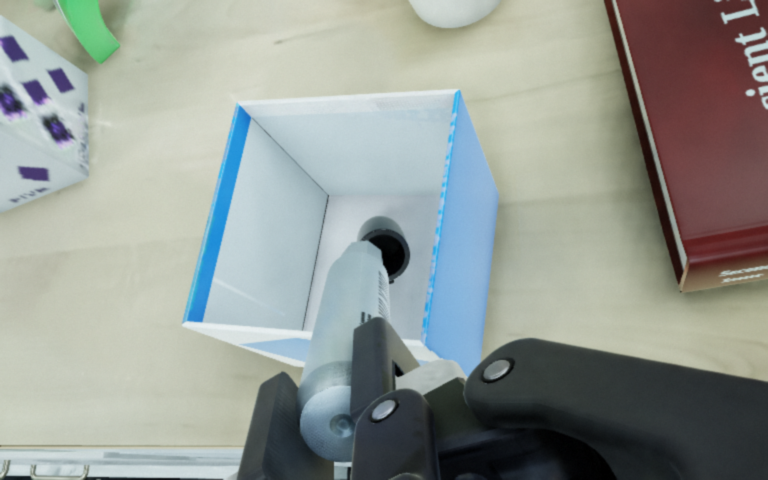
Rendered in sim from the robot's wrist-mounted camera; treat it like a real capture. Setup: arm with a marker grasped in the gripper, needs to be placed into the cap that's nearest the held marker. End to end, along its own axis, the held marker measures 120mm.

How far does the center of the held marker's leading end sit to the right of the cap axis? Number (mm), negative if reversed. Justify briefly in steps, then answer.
Leading end at [362, 260], cap at [383, 255]
Gap along the axis ≈ 17.0 mm
Pushed straight in, it lands at [362, 250]
Its miss has a component of 21.0 px to the left
Scale that way ≈ 2.47 px/mm
Offset = 21.0 / 2.47 = 8.5 mm
Final answer: -8.5
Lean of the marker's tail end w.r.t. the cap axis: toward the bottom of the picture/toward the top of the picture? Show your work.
Leading end at [362, 260]
50 mm back along its center line: [357, 308]
If it were straight, that would be at [362, 301]
The difference has a component of 6.1 px toward the bottom of the picture
At about 3.15 px/mm, that's 6.1 / 3.15 = 1.9 mm
Its tail end leans asin(1.9 / 50) = 2° that way, so its leading end points toward the top of the picture
Final answer: Down
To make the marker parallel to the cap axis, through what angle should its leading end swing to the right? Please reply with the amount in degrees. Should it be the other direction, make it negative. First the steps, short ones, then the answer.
Leading end at [362, 260]
50 mm back along its center line: [357, 308]
If it were straight, that would be at [362, 301]
The difference has a component of 5.4 px to the left
At about 3.3 px/mm, that's 5.4 / 3.3 = 1.6 mm
Its tail end leans asin(1.6 / 50) = 2° that way, so its leading end points to the right
Final answer: -2
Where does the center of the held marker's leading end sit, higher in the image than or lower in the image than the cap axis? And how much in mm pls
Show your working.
Leading end at [362, 260], cap at [383, 255]
Gap along the axis ≈ 17.0 mm
Pushed straight in, it lands at [362, 250]
Its miss has a component of 5.8 px toward the top of the picture
Scale that way ≈ 2.4 px/mm
Offset = 5.8 / 2.4 = 2.4 mm
Final answer: Higher, 2.4 mm
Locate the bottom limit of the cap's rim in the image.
[383, 277]
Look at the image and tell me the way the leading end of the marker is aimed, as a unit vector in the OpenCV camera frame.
[0.00, -0.26, 0.97]
